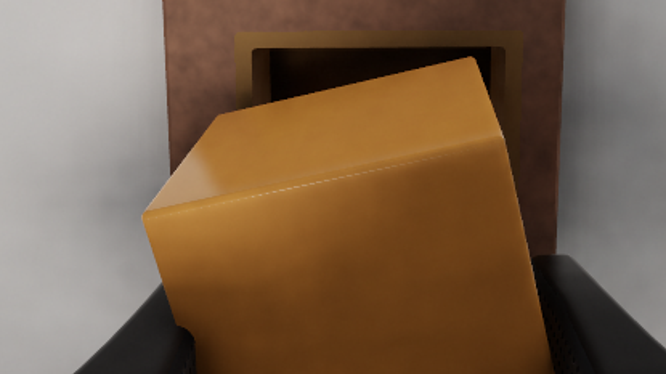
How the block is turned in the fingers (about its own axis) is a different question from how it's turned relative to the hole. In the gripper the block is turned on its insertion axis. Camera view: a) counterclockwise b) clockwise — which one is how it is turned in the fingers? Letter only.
a

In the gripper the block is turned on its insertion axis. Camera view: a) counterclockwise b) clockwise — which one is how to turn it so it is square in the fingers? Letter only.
b

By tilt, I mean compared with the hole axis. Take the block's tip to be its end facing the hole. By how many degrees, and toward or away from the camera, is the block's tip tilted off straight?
4 degrees, toward the camera.

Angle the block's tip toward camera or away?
away

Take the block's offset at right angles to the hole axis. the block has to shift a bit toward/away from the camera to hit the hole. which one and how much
toward, 3.3 mm

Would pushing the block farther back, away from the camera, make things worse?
Yes

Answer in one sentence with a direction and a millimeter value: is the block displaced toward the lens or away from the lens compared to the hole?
It is displaced 3.3 mm away from the lens.

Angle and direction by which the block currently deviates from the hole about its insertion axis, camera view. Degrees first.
13° counterclockwise
